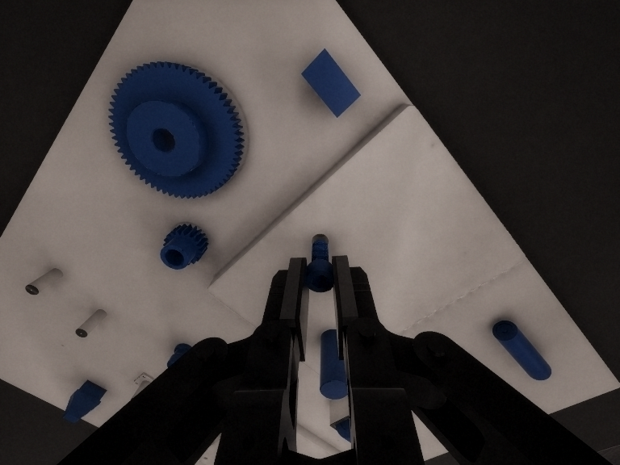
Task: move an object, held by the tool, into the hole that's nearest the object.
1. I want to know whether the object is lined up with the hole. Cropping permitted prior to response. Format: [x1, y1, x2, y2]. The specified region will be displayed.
[270, 210, 370, 310]
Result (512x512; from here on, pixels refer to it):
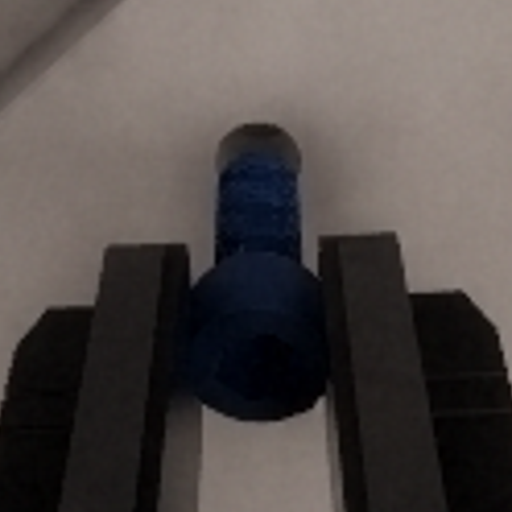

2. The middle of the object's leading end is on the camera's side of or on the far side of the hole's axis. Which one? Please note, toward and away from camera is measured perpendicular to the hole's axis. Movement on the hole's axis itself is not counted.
camera's side

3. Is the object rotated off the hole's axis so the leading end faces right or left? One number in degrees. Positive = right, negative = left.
-1

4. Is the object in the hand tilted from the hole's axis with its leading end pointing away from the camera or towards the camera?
towards
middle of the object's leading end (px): (257, 184)
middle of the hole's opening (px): (257, 161)
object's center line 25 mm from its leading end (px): (255, 342)
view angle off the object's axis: 33 degrees
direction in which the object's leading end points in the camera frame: [0.04, -0.51, 0.86]
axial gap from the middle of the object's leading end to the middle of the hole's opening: 6.3 mm
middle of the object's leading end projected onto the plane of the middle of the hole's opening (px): (258, 155)
